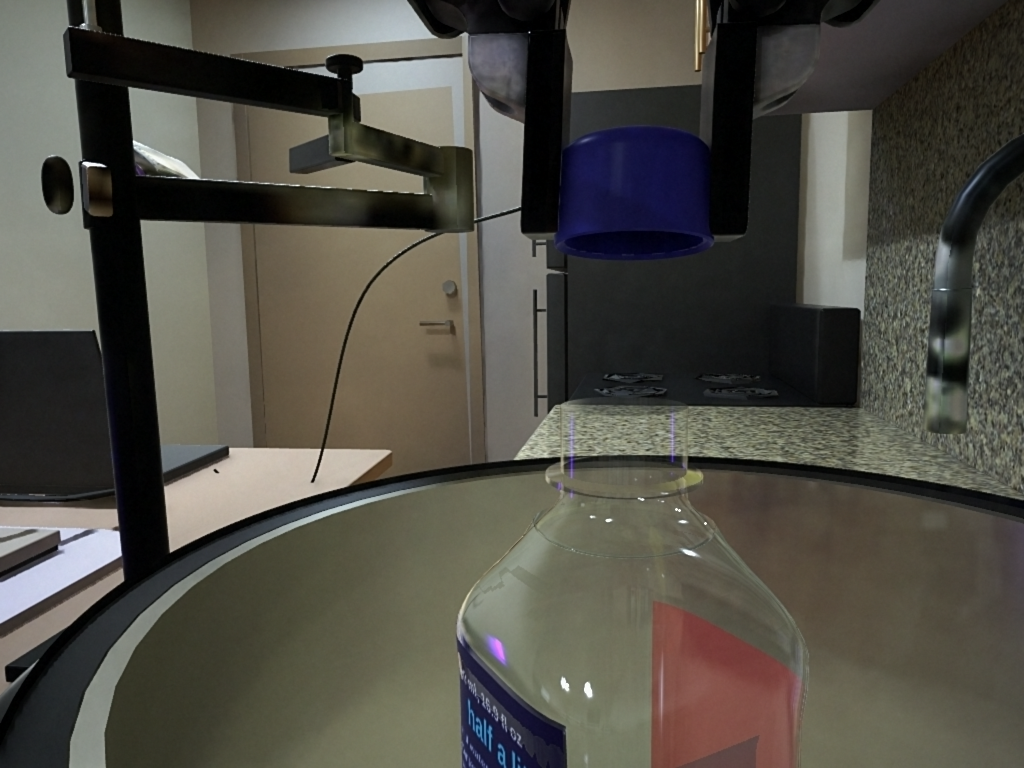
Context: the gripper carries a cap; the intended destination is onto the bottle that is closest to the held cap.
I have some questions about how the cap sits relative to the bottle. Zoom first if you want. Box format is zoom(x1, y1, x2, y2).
zoom(460, 70, 890, 500)
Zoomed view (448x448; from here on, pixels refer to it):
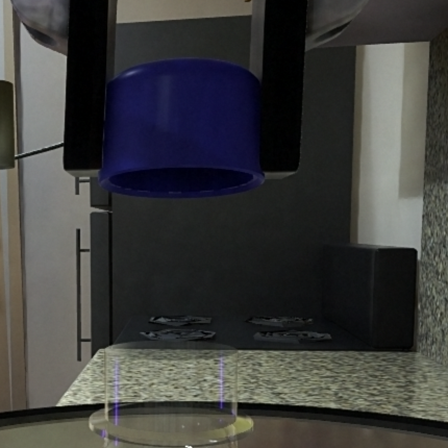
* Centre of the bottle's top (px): [170, 349]
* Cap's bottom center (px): [179, 184]
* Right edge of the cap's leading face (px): [264, 183]
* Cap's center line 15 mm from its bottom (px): [181, 105]
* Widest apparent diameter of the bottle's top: 134 px
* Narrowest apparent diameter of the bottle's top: 20 px
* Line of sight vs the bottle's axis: 81°
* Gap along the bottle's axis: 31.5 mm
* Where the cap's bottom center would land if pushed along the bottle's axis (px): [179, 348]
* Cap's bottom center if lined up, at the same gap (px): [170, 184]
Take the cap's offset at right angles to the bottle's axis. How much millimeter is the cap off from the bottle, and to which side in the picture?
1.7 mm to the right
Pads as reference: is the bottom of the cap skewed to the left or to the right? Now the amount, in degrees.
1° right
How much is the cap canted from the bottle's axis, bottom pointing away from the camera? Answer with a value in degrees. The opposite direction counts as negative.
-8
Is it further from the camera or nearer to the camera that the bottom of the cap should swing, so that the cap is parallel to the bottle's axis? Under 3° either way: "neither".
Further
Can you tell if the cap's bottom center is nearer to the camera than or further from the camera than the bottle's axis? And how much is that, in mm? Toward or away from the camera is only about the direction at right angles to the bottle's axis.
2.0 mm further
